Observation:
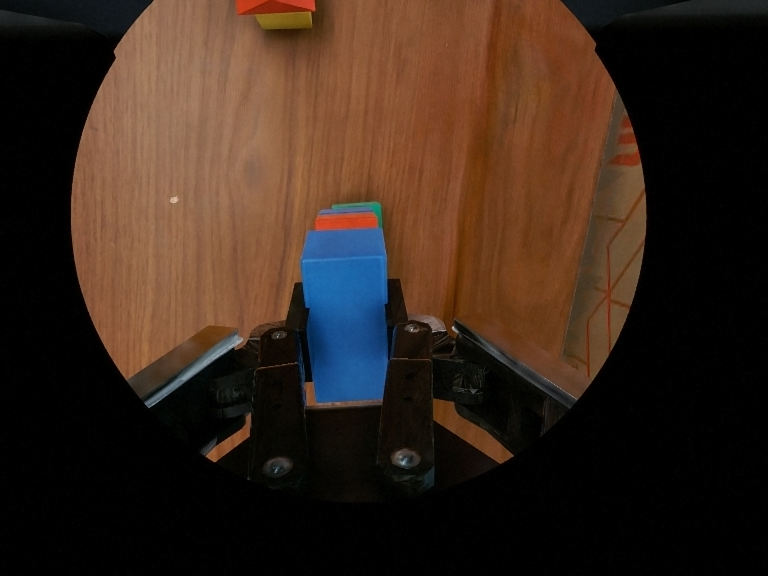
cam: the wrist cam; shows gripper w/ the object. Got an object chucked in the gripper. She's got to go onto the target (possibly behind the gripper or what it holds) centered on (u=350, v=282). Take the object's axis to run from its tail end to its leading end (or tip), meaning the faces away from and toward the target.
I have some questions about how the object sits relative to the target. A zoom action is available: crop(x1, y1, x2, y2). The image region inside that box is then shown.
crop(230, 180, 460, 410)
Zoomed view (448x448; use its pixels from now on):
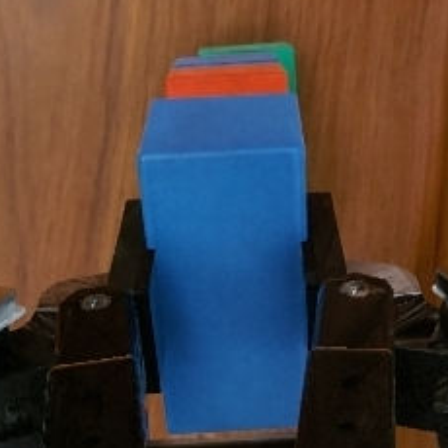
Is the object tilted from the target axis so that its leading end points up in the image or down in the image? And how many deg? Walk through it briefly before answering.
Leading end at [232, 229]
20 mm back along its center line: [232, 277]
If it were straight, that would be at [233, 255]
The difference has a component of 22.5 px down in the image
At about 5.04 px/mm, that's 22.5 / 5.04 = 4.5 mm
Its tail end leans asin(4.5 / 20) = 13° that way, so its leading end points up in the image
Final answer: 13° up
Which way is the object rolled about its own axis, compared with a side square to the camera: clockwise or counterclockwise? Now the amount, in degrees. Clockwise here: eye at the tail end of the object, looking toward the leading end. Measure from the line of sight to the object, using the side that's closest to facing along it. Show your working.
Across its leading end, its midline runs from [164, 233] to [300, 226]
Square to the camera, that would run from [163, 229] to [300, 230]
So it's rolled about 4° counterclockwise
Final answer: 4° counterclockwise
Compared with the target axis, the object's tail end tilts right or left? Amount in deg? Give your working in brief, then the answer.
Leading end at [232, 229]
20 mm back along its center line: [232, 277]
If it were straight, that would be at [233, 255]
The difference has a component of 1.7 px left
At about 5.26 px/mm, that's 1.7 / 5.26 = 0.3 mm
Its tail end leans asin(0.3 / 20) = 1° that way, so its leading end points right
Final answer: 1° left
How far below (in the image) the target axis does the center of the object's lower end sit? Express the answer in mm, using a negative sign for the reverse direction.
-0.2
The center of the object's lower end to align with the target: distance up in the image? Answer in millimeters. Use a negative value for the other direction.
-0.2
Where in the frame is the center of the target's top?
[234, 199]
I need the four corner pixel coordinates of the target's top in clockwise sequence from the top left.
[162, 77], [289, 70], [301, 314], [182, 322]
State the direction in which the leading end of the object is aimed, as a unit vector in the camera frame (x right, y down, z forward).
[-0.06, -0.44, 0.90]
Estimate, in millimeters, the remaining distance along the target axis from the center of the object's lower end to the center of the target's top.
Hard to tell from nearly end-on: probably 18 to 42 mm. A side view would settle it.
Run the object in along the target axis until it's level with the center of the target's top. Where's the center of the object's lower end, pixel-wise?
[231, 199]
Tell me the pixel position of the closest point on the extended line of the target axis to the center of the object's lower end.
[235, 230]
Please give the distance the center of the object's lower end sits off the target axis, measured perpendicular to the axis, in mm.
0.7
